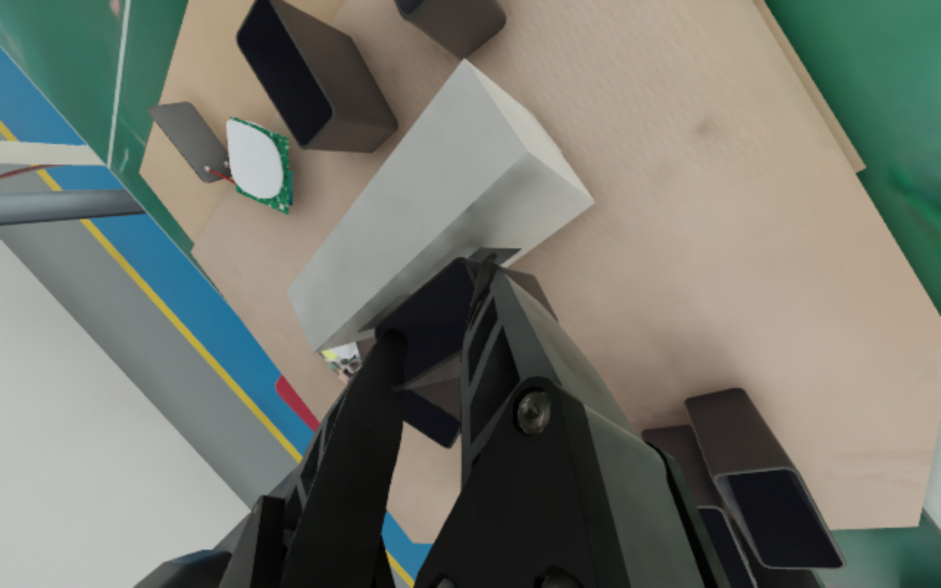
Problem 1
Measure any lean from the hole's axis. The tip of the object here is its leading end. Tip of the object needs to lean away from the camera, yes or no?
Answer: No
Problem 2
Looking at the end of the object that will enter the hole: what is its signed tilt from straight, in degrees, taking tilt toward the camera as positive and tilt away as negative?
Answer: -9°
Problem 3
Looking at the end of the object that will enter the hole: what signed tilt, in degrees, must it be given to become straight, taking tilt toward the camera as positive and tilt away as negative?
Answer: 9°
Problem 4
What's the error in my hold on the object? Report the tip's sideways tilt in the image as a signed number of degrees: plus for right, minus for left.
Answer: 7°
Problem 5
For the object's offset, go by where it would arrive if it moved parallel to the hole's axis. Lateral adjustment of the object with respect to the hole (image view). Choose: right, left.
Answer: Left
